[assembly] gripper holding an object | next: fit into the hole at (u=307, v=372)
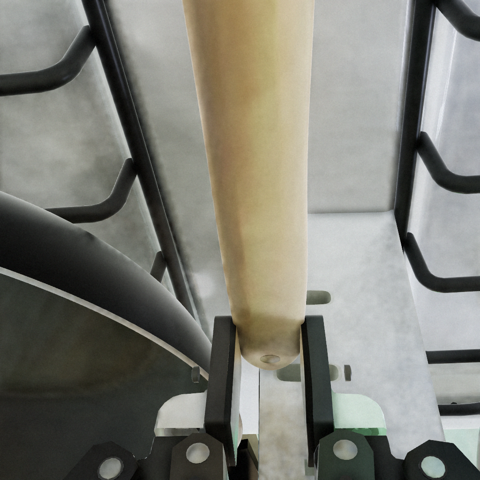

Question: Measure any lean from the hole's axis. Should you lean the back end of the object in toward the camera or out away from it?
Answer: away
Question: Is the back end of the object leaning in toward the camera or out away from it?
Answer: toward
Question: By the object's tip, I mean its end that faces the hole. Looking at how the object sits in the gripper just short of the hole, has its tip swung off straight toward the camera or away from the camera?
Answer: Its tip has swung 8.6° away from the camera.
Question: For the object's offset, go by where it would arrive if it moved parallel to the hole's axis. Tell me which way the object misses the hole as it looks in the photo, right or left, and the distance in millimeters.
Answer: Left, 12.3 millimeters
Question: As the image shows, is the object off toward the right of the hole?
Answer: No
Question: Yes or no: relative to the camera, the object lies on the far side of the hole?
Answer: No
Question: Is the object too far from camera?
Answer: No
